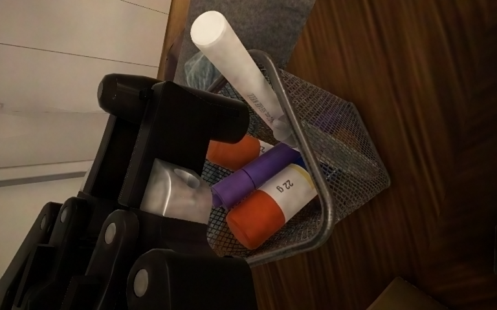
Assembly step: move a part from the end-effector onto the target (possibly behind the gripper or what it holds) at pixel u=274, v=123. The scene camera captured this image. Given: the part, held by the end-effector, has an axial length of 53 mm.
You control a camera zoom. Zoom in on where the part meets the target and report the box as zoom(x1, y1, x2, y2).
zoom(200, 90, 300, 190)
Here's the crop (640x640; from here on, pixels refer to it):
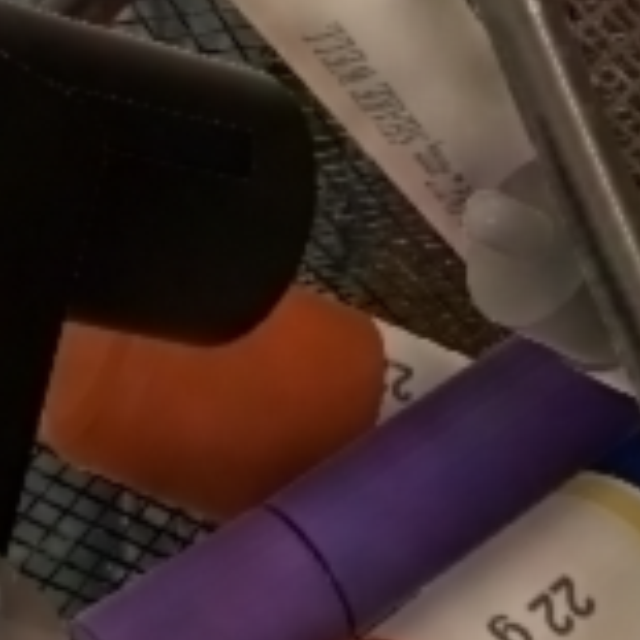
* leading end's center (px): [223, 209]
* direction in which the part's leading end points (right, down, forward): [0.73, 0.10, 0.67]
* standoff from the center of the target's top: 24.9 mm
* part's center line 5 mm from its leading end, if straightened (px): [163, 207]
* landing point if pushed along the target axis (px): [475, 215]
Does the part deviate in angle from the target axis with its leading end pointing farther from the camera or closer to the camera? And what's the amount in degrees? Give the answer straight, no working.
closer, 1°
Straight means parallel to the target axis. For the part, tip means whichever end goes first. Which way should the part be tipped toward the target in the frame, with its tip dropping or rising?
rising
